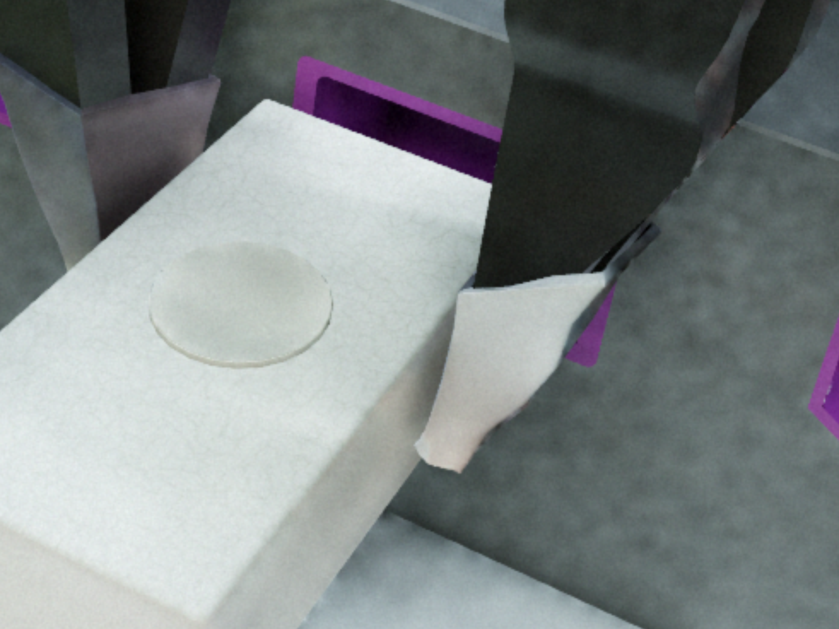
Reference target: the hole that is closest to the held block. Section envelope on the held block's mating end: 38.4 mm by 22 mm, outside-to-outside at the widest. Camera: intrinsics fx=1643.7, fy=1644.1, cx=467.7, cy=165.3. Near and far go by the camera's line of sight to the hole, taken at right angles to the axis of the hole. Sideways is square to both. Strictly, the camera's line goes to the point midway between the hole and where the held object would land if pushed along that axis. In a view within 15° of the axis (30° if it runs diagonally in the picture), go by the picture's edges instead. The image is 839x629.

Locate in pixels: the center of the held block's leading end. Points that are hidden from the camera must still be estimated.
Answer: [390, 213]

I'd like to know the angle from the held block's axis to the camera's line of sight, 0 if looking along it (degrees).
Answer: 45

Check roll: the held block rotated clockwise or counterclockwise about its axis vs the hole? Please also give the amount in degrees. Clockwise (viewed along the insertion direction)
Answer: 0°

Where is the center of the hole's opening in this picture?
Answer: [447, 211]

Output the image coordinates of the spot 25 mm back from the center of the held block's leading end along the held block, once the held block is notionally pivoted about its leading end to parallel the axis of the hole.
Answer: [290, 308]

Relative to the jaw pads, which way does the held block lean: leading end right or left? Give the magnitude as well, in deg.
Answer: 1° left

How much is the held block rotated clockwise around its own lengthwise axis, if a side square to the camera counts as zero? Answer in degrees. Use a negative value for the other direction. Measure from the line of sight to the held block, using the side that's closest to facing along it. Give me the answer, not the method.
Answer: -28

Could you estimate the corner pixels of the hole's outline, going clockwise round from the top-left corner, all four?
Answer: [318, 73], [614, 185], [575, 349], [298, 235]

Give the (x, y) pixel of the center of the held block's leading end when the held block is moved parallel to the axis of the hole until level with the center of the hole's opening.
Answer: [411, 194]

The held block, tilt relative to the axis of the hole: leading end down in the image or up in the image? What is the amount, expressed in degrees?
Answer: 3° up

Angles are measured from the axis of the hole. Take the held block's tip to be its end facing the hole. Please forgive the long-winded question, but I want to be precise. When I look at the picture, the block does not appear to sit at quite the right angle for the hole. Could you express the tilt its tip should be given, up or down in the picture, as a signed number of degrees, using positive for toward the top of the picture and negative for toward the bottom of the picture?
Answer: -3°

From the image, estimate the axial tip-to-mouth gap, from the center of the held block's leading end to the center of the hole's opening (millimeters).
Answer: 5.8

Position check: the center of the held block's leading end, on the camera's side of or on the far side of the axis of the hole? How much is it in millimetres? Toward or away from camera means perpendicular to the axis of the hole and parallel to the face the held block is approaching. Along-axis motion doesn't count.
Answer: 2.2 mm to the far side

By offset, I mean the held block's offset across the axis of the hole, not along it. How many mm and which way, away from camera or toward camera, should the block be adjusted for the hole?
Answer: 2.2 mm toward the camera.

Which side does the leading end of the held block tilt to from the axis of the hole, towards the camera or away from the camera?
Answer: towards

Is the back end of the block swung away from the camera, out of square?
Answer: Yes
